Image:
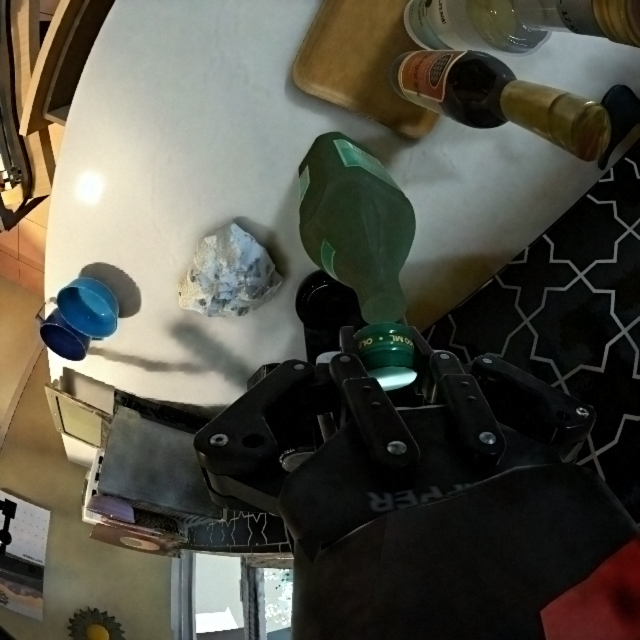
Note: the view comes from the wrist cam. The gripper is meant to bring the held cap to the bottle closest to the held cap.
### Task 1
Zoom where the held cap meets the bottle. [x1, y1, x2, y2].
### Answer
[310, 280, 440, 410]
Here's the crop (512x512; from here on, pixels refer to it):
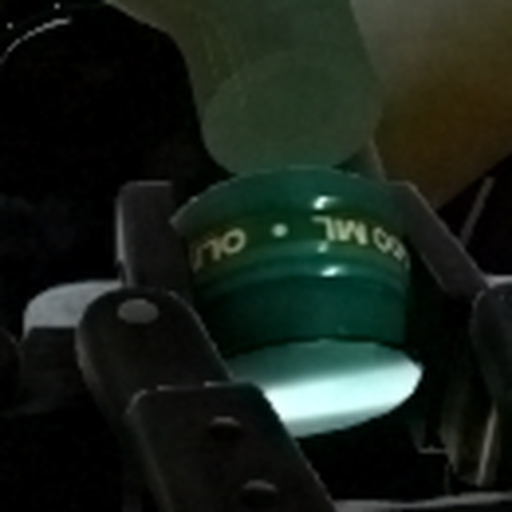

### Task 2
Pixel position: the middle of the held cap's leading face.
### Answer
[282, 228]

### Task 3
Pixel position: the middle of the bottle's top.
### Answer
[293, 118]

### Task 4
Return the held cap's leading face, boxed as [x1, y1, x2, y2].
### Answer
[163, 160, 400, 286]

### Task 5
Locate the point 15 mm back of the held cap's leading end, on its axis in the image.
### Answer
[295, 332]

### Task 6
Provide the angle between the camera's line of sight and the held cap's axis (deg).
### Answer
60

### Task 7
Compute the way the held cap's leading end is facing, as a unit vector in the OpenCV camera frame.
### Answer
[0.00, -0.82, 0.57]

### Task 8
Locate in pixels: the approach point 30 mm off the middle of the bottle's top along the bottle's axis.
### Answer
[344, 294]

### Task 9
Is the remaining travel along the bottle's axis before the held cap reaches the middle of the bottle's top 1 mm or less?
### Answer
No

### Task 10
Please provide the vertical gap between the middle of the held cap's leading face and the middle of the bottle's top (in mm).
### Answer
14.9

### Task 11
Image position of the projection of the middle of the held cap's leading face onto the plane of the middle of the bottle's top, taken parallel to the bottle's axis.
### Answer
[260, 146]

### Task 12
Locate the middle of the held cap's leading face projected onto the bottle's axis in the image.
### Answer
[317, 200]

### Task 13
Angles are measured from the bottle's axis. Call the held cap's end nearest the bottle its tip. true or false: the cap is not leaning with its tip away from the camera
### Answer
true

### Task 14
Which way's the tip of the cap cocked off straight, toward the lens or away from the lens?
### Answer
Toward

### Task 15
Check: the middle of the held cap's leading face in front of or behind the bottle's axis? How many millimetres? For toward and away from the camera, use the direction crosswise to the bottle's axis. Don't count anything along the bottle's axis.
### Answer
3.6 mm behind

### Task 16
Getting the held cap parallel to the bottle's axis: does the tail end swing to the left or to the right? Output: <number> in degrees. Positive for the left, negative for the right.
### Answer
-6

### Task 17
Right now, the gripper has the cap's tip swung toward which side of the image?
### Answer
Right
